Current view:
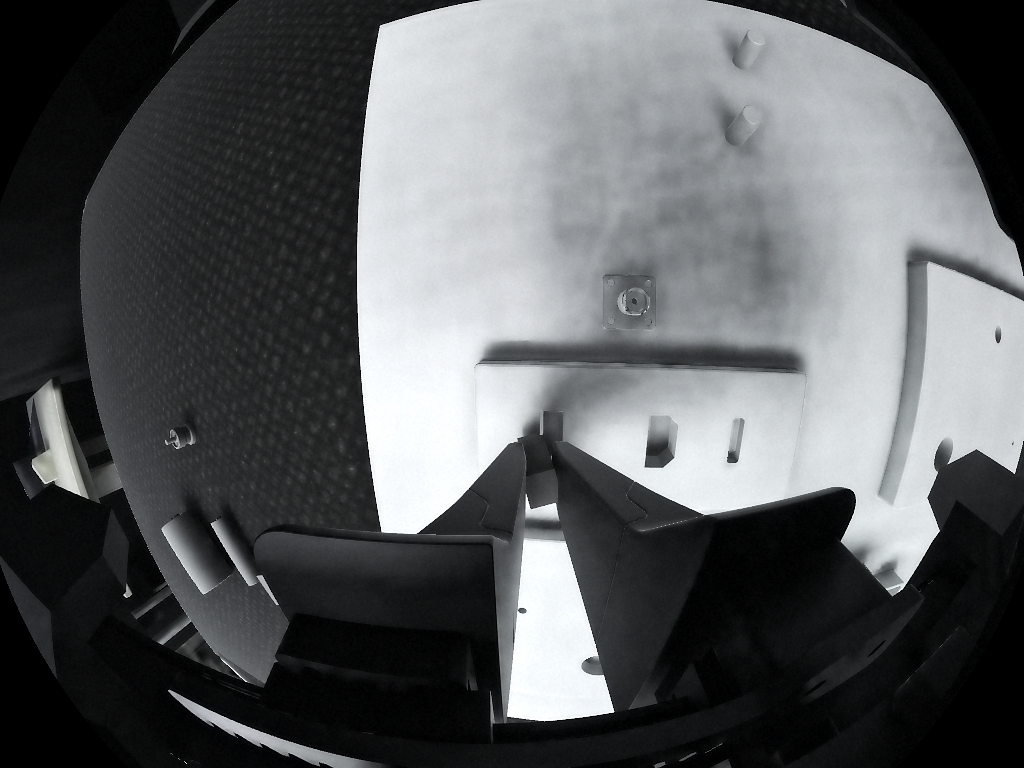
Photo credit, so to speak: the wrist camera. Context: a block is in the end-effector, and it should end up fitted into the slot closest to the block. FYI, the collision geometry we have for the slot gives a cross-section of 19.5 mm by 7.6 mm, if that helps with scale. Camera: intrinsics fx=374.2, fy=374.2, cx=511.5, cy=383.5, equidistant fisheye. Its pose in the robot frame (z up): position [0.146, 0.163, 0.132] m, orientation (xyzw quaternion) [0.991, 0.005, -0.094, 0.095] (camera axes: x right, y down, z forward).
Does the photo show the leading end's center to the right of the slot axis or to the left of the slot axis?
left
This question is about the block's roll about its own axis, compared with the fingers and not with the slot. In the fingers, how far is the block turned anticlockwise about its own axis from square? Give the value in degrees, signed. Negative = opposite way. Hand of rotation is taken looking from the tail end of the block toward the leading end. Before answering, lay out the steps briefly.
Across its leading end, its midline runs from (523, 464) to (542, 459)
Square in the fingers, that would run from (523, 461) to (543, 461)
So it's rolled about 14° anticlockwise
Final answer: 14
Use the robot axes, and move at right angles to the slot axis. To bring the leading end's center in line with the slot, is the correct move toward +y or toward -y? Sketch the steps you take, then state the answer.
Move to the right ≈ 3.4 mm, along [0.96, -0.26, 0.00]
Move away from the viewer ≈ -8.4 mm, along [-0.26, -0.96, 0.00]
y: 3.4 × -0.26 + -8.4 × -0.96 = 7.2 mm
Final answer: +y
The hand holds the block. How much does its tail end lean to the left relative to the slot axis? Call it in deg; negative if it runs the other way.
-11
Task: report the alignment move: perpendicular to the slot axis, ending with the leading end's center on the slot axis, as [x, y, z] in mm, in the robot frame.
[5.5, 7.2, 0.0]
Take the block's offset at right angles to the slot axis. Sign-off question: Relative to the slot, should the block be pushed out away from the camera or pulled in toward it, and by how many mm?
In toward the camera, 8.4 mm
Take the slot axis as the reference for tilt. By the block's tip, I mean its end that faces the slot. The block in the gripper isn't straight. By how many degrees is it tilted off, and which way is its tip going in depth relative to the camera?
9°, tip away from the camera
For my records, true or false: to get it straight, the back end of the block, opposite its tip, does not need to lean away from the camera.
False
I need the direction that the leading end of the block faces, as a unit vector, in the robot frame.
[-0.23, -0.10, -0.97]
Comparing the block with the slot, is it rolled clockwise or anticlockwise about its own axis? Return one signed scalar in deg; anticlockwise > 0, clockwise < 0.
15
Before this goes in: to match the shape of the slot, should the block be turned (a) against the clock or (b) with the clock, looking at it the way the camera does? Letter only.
b
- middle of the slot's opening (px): (551, 439)
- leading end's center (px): (533, 461)
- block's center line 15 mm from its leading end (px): (538, 476)
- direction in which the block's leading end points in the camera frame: [-0.04, -0.09, 1.00]
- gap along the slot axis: 2.5 mm
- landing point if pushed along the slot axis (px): (534, 458)
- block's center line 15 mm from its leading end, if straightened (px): (526, 480)
